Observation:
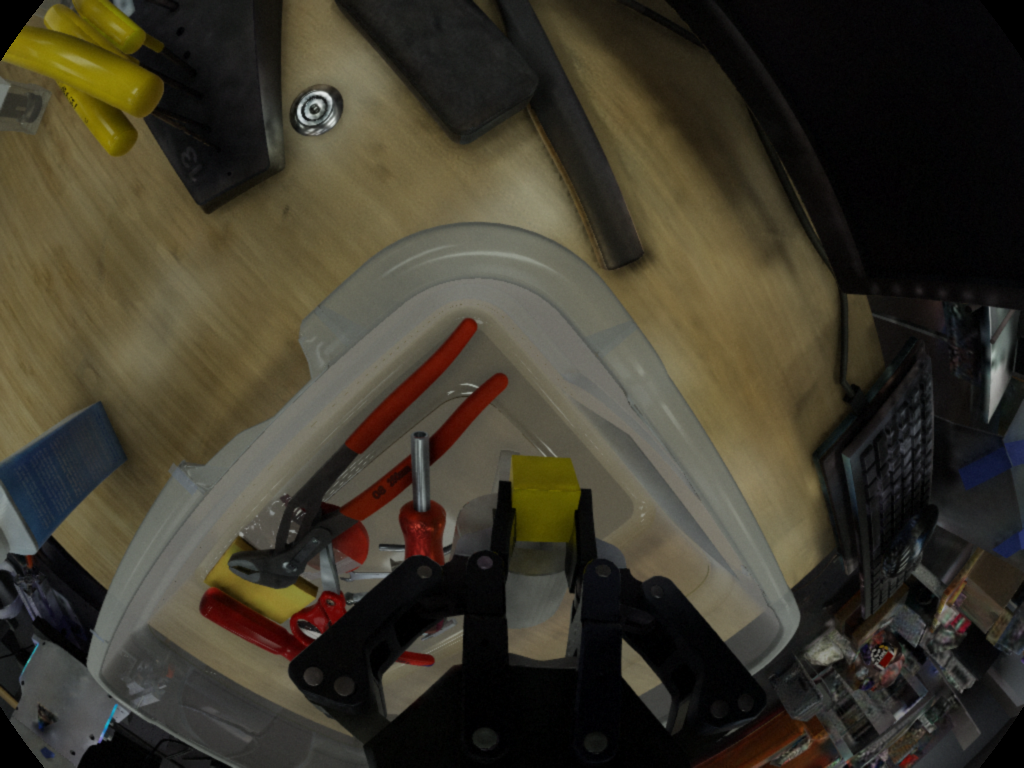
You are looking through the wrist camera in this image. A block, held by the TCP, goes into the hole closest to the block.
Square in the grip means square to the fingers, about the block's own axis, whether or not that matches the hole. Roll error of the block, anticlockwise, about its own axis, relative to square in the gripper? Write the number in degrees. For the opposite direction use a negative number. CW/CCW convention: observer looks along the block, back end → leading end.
5
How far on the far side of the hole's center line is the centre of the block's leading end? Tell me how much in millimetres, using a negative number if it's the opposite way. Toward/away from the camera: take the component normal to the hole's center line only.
-9.2
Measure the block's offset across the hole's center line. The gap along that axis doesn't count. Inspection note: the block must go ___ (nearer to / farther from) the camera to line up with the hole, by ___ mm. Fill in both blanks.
Farther from, 9.2 mm
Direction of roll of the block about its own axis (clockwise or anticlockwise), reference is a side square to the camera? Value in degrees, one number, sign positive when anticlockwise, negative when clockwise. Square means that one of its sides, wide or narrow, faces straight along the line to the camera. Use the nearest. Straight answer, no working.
10
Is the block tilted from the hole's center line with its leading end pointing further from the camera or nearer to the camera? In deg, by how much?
2° further
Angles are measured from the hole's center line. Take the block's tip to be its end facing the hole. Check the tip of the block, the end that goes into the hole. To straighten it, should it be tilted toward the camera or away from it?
Toward the camera
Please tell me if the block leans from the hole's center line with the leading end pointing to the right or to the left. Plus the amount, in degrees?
7° right
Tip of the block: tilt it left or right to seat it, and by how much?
Left by 7°
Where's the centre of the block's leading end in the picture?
(537, 522)
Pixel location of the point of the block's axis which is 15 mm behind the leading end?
(541, 493)
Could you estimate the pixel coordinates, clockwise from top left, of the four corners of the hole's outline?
(492, 508), (545, 515), (553, 551), (494, 545)
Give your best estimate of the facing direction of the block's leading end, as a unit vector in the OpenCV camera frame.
[-0.09, 0.94, 0.33]
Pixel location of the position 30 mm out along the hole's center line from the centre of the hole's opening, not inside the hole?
(537, 474)
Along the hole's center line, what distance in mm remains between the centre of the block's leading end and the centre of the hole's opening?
12.7 mm
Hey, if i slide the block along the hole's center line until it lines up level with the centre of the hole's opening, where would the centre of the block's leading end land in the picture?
(530, 544)
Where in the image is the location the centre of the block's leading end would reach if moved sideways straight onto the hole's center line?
(528, 507)
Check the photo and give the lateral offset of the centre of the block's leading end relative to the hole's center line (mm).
10.8
